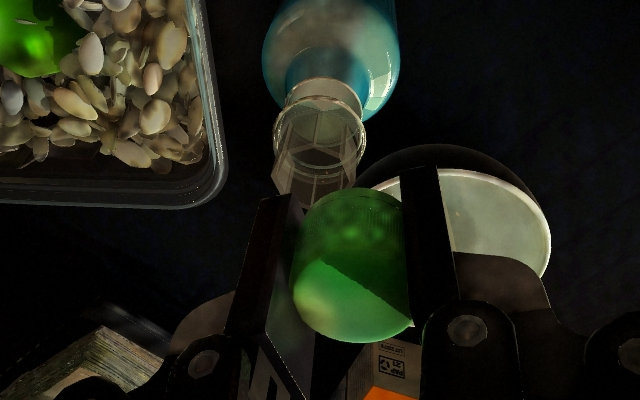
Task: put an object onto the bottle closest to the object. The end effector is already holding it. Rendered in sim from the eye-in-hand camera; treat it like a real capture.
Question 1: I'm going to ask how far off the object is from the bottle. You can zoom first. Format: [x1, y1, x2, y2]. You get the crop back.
[160, 40, 500, 380]
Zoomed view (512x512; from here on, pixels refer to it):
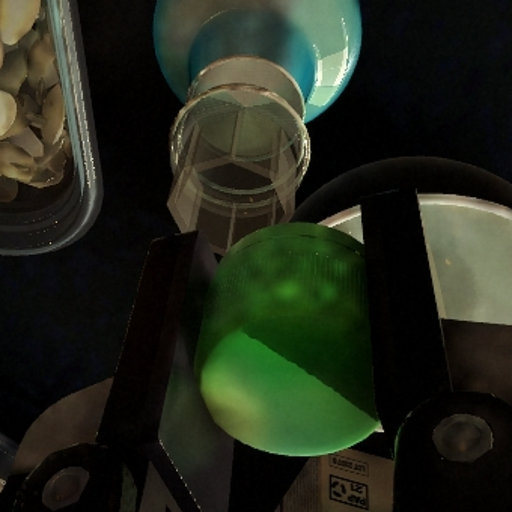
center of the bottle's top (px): [230, 208]
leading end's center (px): [300, 296]
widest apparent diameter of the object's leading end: 177 px
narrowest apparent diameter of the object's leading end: 140 px
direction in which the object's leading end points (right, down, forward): [0.10, -0.55, 0.83]
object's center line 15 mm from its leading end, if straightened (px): [297, 376]
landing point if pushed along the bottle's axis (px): [302, 210]
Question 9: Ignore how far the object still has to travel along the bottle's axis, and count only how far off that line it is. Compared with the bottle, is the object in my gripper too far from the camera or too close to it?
It's too close to the camera.
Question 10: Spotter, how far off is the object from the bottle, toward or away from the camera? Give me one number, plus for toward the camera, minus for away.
+1 mm
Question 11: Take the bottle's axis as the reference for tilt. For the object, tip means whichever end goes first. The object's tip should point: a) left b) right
a
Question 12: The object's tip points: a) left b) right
b
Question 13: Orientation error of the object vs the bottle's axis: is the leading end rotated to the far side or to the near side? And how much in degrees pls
far side, 5°
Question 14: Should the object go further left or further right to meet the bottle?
left
